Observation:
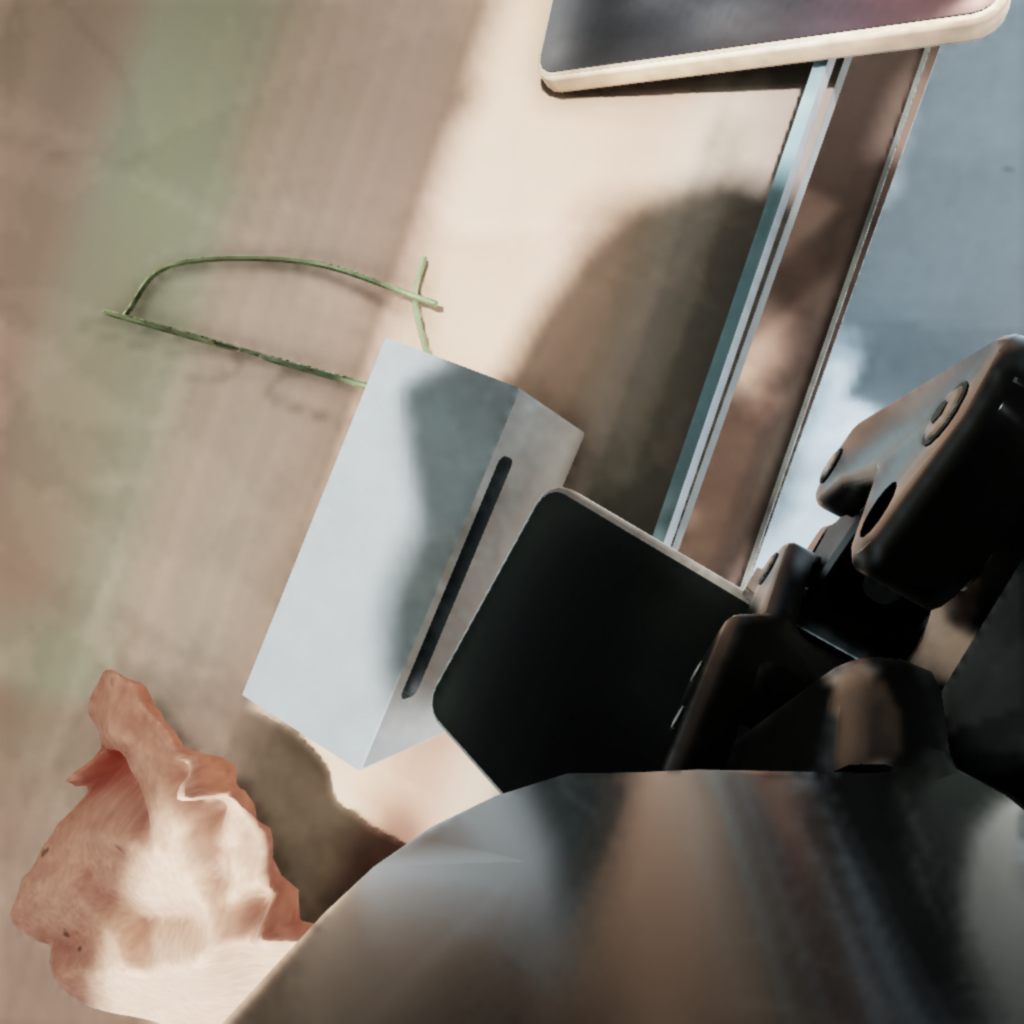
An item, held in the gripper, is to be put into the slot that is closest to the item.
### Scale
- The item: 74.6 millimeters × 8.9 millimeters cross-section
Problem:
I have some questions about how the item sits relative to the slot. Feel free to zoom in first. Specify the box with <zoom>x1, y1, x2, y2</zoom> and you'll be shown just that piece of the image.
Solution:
<zoom>260, 320, 750, 810</zoom>
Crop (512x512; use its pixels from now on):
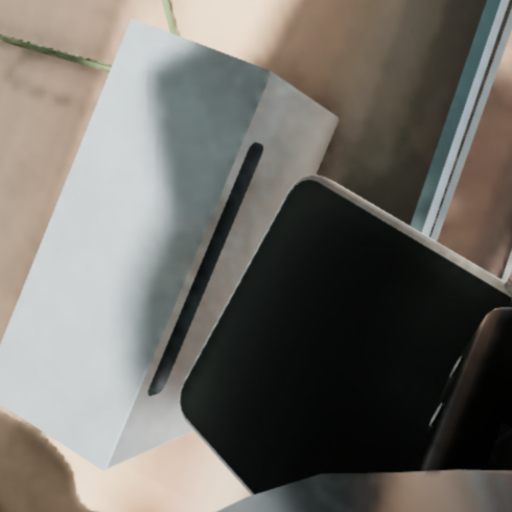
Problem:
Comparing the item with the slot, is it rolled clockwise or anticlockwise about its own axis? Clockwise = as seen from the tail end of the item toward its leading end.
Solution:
Clockwise
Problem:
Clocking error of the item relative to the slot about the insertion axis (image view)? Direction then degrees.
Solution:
CW 1.7 deg
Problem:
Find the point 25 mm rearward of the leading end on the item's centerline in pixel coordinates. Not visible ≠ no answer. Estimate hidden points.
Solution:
(301, 337)
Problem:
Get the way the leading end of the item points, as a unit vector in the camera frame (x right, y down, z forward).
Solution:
[-0.60, -0.40, 0.69]
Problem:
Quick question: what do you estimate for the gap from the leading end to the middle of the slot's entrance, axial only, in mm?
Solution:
12.0
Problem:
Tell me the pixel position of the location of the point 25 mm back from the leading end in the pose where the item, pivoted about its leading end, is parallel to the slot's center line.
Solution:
(324, 330)
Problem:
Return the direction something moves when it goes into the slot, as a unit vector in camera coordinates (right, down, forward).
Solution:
[-0.85, -0.38, 0.36]
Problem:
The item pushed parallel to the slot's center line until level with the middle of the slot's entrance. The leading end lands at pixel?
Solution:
(206, 270)
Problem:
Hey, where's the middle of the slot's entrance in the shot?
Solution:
(205, 270)
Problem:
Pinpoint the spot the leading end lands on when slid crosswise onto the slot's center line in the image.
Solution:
(242, 289)
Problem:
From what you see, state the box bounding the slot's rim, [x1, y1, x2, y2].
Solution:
[148, 142, 263, 393]
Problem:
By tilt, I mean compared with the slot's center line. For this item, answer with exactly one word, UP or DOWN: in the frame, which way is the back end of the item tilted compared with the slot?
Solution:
DOWN
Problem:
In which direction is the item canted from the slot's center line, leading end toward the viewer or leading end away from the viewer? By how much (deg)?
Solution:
22.2° away
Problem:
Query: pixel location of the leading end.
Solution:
(242, 289)
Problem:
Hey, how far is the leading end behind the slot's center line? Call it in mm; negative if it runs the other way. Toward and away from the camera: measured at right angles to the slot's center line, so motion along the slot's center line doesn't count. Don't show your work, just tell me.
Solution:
0.1
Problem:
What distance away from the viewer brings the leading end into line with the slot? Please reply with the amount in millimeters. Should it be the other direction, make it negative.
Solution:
-0.1
